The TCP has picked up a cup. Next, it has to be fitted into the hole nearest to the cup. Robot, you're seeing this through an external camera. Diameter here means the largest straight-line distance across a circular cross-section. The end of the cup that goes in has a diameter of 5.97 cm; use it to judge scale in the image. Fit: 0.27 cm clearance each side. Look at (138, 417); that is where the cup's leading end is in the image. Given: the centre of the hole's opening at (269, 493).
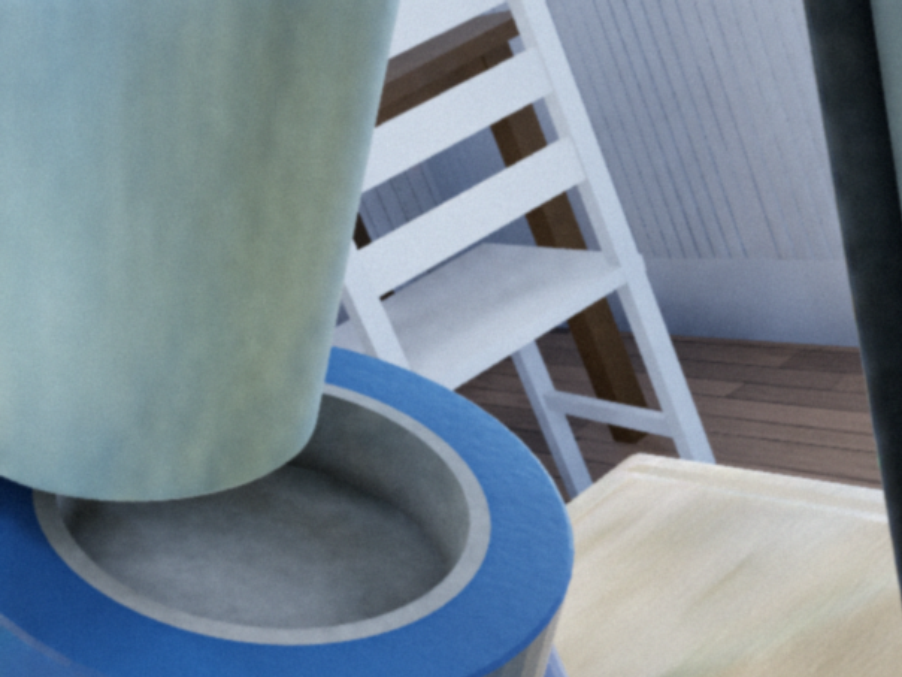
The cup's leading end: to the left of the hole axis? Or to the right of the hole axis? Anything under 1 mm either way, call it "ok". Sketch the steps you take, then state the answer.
Leading end at (138, 417), hole at (269, 493)
Gap along the axis ≈ 6.5 mm
Pushed straight in, it lands at (135, 450)
Its miss has a component of 138.1 px to the left
Scale that way ≈ 6.4 px/mm
Offset = 138.1 / 6.4 = 21.6 mm
Answer: Left

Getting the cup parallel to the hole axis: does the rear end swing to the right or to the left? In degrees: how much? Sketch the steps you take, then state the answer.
Leading end at (138, 417)
50 mm back along its center line: (136, 109)
If it were straight, that would be at (163, 126)
The difference has a component of 31.0 px to the left
At about 7.26 px/mm, that's 31.0 / 7.26 = 4.3 mm
Its rear end leans asin(4.3 / 50) = 5° that way, so its leading end points to the right
Answer: 5° right

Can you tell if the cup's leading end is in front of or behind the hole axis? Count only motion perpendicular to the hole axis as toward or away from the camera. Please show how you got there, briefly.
Leading end at (138, 417), hole at (269, 493)
Gap along the axis ≈ 6.5 mm
Pushed straight in, it lands at (135, 450)
Its miss has a component of 28.3 px away from the viewer
Scale that way ≈ 3.65 px/mm
Offset = 28.3 / 3.65 = 7.8 mm
Answer: Behind

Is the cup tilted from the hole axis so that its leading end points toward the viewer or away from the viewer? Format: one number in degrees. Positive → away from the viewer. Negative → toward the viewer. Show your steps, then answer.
Leading end at (138, 417)
50 mm back along its center line: (136, 109)
If it were straight, that would be at (163, 126)
The difference has a component of 16.5 px away from the viewer
At about 2.86 px/mm, that's 16.5 / 2.86 = 5.8 mm
Its rear end leans asin(5.8 / 50) = 7° that way, so its leading end points toward the viewer
Answer: -7
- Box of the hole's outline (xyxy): [56, 382, 468, 628]
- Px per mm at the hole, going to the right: 6.4
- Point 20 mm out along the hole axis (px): (284, 388)
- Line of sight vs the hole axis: 54°
